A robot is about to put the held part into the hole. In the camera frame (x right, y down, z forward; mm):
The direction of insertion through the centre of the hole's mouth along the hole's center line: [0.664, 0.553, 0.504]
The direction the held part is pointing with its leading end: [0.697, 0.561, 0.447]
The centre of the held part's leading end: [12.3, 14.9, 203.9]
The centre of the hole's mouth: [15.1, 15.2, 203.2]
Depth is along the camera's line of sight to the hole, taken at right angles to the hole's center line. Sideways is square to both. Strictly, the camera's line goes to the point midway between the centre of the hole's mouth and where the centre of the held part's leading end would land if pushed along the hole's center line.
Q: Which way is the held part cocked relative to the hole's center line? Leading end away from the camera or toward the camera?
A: toward

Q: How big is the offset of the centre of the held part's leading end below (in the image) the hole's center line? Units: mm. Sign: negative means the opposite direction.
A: 1.5

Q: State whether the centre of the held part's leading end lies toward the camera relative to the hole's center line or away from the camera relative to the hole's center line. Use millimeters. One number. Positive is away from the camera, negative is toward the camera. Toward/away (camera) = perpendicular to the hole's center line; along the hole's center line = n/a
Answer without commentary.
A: 1.8
